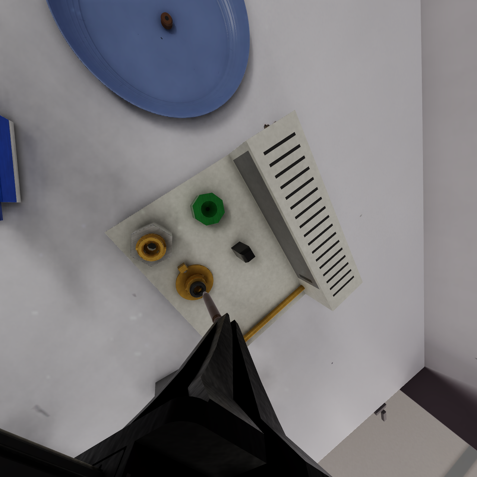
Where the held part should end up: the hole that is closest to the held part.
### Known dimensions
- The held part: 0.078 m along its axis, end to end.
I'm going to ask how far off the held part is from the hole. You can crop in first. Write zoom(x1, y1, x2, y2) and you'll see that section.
zoom(150, 250, 250, 350)
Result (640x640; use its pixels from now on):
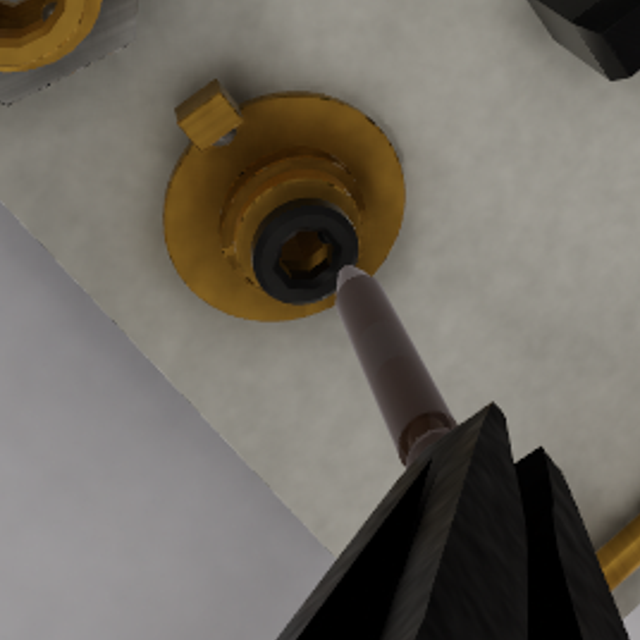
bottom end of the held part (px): [348, 274]
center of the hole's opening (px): [307, 258]
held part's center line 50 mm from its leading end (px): [415, 413]
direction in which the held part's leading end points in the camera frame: [-0.34, -0.08, 0.94]
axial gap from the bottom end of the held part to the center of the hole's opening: 9.2 mm
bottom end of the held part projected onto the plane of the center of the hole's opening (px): [338, 251]

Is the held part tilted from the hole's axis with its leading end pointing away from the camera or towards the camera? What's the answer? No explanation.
away

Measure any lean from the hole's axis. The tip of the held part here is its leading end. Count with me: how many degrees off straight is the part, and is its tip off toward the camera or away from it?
5 degrees, away from the camera.

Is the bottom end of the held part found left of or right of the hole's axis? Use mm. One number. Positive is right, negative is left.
5.0
